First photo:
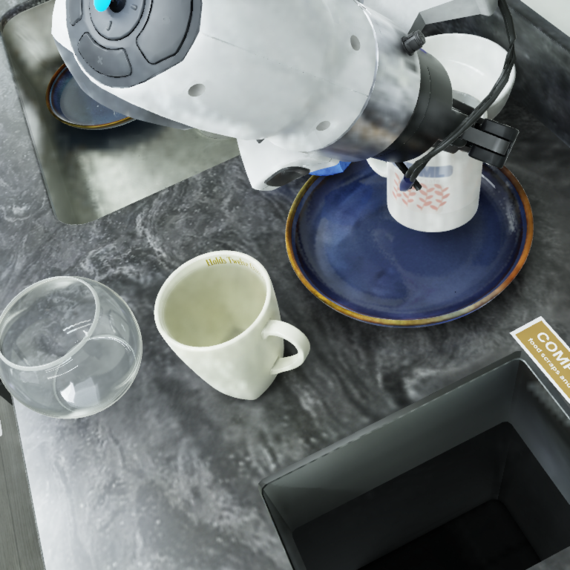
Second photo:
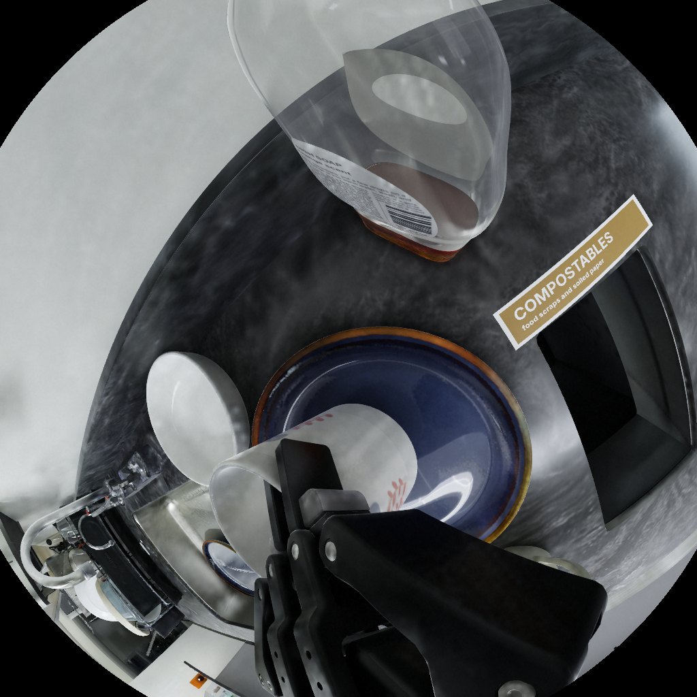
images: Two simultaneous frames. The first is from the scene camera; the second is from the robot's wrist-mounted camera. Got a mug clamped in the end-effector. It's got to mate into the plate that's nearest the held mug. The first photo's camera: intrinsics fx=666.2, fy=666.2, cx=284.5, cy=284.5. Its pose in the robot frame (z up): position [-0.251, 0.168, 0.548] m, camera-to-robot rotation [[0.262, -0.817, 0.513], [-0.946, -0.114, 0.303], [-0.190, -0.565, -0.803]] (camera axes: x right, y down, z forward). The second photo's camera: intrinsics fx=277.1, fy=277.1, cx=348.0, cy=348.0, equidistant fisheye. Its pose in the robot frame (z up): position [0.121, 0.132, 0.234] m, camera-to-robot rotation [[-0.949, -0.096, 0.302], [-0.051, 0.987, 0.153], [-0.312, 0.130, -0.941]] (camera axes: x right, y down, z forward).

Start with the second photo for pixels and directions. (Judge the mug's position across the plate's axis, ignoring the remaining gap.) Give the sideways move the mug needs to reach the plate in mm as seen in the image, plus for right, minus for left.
+19 mm

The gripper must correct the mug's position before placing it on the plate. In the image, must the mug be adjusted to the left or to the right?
To the right

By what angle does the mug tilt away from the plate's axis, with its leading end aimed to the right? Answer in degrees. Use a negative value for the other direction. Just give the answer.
10

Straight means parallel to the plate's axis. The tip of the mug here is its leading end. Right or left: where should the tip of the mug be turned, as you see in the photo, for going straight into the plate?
left

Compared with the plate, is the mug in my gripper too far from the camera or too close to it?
It's too close to the camera.

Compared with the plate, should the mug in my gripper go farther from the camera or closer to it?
It should go farther from the camera.
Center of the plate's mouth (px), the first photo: (405, 221)
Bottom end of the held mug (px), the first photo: (432, 204)
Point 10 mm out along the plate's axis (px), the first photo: (404, 214)
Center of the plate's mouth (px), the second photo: (379, 479)
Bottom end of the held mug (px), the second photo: (360, 458)
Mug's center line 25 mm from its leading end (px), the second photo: (342, 475)
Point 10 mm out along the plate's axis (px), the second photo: (376, 486)
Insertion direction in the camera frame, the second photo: [0.31, -0.13, 0.94]
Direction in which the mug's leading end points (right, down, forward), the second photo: [0.48, -0.09, 0.87]
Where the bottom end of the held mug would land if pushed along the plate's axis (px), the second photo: (365, 450)
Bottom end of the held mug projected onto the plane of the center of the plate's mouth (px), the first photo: (432, 212)

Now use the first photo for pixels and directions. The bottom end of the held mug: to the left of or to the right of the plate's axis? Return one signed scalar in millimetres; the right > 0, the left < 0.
25

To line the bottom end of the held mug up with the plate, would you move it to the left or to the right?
Left

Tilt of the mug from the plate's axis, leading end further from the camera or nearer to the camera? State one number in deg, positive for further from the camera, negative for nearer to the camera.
-10
